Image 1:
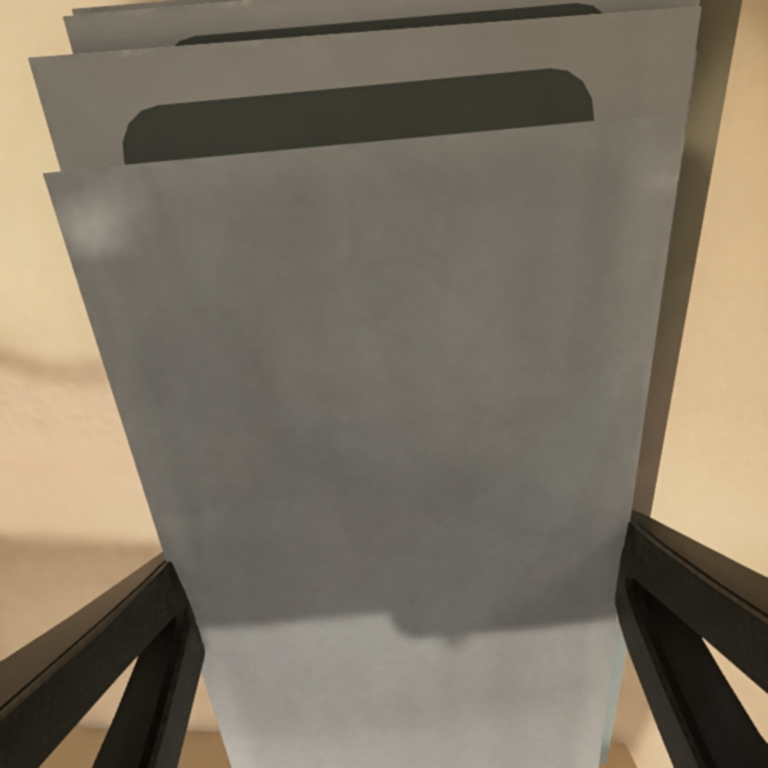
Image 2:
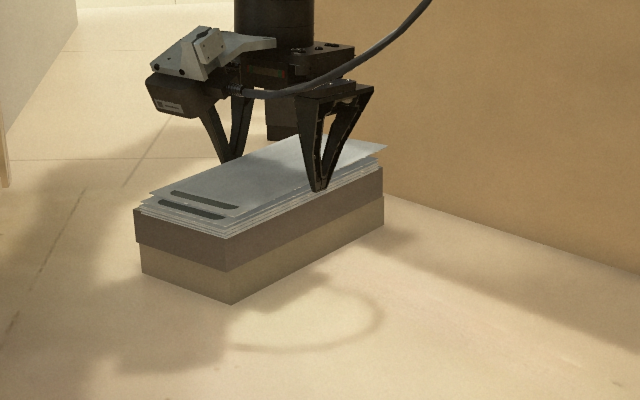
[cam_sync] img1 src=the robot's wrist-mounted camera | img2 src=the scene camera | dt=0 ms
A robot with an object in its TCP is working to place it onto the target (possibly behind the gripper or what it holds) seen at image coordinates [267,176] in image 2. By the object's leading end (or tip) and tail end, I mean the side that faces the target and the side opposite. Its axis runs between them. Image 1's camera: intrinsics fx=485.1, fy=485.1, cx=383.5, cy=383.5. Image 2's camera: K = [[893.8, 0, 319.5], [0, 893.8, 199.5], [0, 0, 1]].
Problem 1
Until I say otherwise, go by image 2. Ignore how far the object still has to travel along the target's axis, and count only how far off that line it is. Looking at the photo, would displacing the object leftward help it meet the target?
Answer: Yes
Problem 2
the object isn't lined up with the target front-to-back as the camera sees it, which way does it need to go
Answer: forward, toward the camera
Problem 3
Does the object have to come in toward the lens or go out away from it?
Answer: in
